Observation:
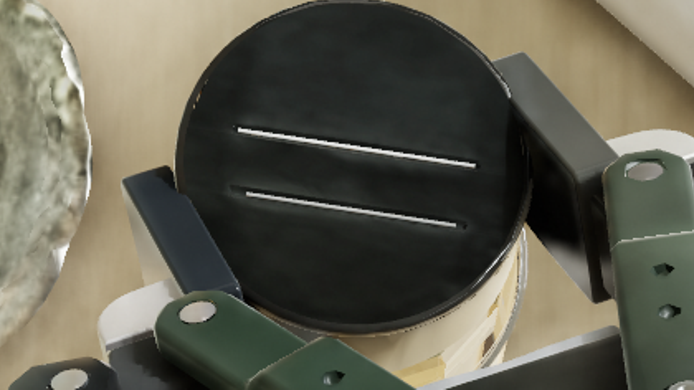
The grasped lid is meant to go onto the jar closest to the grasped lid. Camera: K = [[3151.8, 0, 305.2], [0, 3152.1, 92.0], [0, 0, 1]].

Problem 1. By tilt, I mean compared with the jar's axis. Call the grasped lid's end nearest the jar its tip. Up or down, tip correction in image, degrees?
Up 6°
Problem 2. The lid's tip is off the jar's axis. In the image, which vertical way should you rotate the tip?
Up
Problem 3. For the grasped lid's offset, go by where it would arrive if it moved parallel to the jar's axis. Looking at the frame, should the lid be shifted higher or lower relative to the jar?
Lower
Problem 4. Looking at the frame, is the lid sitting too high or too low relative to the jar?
Too high
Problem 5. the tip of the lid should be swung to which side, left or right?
right
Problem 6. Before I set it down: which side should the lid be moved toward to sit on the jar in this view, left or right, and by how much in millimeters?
Right, 2.2 millimeters
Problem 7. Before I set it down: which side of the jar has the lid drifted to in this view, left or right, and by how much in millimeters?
Left, 2.2 millimeters
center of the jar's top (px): [361, 237]
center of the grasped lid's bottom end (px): [345, 209]
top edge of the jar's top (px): [360, 90]
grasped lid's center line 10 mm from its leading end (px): [350, 185]
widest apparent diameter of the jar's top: 303 px
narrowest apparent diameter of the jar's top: 289 px
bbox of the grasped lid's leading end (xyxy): [171, 48, 519, 376]
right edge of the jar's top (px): [513, 236]
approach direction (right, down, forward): [0.02, 0.27, 0.96]
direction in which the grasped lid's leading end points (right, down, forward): [-0.05, 0.37, 0.93]
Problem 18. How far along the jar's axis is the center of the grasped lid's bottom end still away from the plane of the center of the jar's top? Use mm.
Unclear from nearly end-on: about 0 to 42 mm. A side view would help.
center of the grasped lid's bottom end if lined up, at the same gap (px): [361, 232]
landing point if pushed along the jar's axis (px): [346, 215]
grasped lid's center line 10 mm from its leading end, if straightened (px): [345, 192]
